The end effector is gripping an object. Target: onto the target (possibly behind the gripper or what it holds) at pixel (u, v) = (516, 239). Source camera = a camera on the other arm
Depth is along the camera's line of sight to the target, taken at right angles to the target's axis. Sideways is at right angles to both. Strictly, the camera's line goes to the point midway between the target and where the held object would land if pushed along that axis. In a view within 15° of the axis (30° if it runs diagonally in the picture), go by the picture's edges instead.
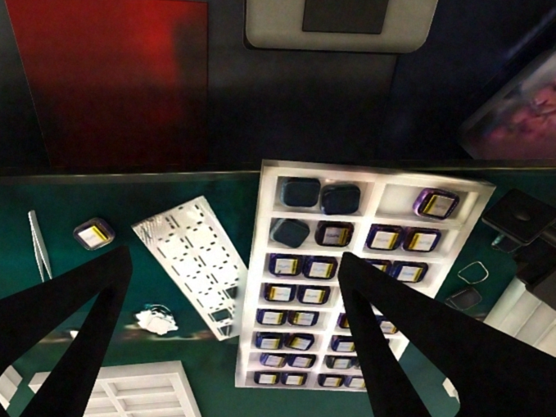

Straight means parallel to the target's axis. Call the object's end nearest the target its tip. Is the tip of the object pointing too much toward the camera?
No
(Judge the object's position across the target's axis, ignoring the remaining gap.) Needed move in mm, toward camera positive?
-6.5 mm
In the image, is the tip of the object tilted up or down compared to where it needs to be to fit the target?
down
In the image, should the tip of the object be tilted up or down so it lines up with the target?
up
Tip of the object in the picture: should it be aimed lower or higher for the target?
higher
